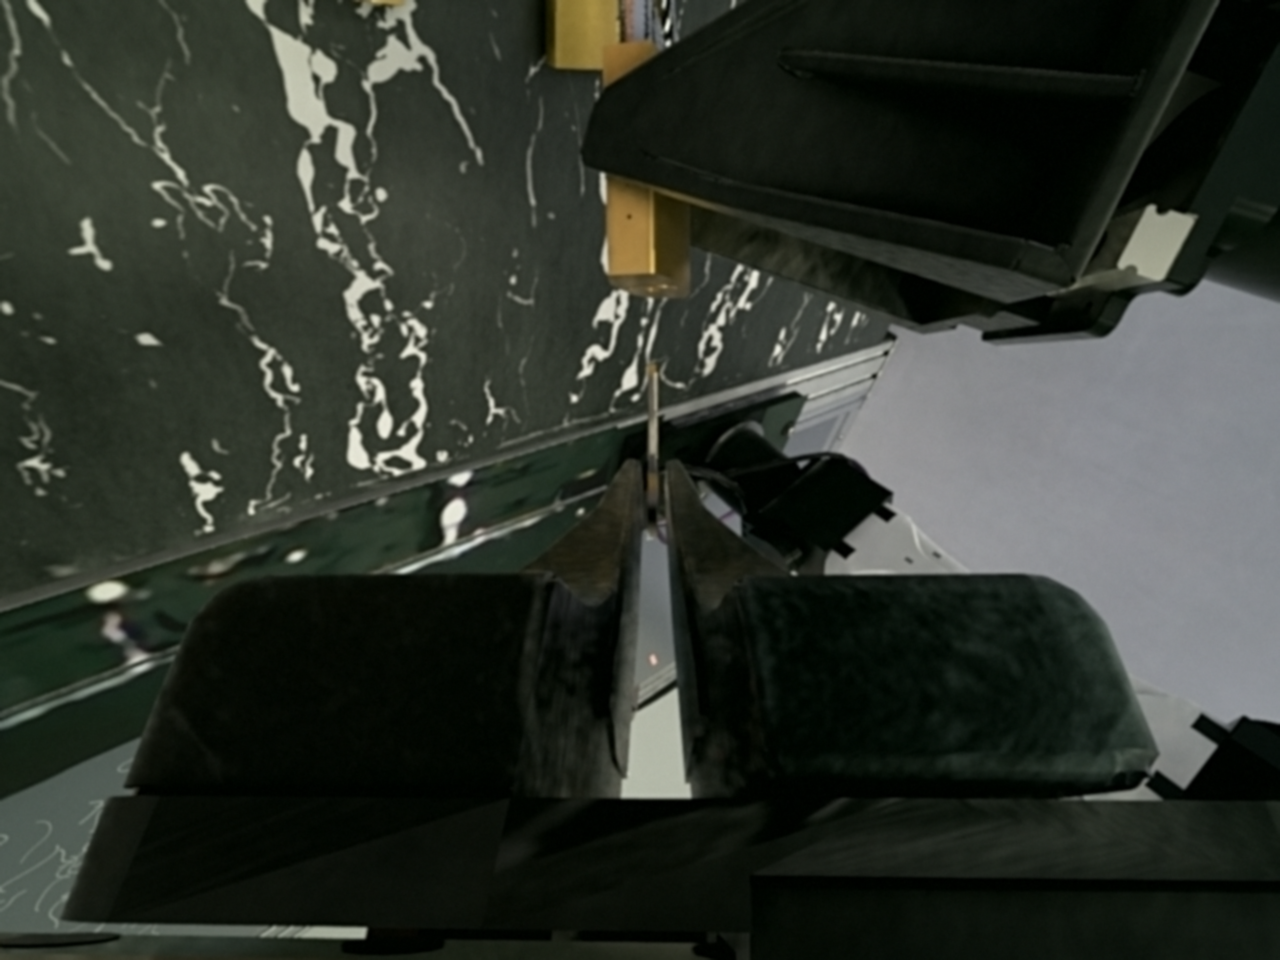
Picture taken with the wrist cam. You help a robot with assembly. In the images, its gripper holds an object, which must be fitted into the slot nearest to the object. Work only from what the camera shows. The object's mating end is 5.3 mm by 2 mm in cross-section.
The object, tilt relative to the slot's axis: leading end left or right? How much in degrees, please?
0.3° right
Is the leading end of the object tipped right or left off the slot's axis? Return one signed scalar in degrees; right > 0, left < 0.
+0.3
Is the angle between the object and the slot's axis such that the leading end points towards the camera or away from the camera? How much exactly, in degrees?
0.2° towards
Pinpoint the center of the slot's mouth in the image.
(652, 289)
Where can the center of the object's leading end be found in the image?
(651, 364)
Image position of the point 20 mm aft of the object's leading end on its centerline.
(652, 449)
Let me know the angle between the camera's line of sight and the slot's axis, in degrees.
84.1
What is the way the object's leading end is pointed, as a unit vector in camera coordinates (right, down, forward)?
[-0.01, -0.98, -0.21]
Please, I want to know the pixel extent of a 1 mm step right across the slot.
4.4
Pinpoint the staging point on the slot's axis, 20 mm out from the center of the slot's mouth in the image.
(653, 378)
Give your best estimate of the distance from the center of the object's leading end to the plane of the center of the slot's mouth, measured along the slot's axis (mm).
17
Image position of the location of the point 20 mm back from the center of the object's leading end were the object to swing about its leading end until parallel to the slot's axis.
(652, 449)
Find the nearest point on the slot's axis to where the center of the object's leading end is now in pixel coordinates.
(653, 364)
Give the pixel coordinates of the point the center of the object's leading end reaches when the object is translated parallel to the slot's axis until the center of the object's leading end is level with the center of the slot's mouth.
(651, 289)
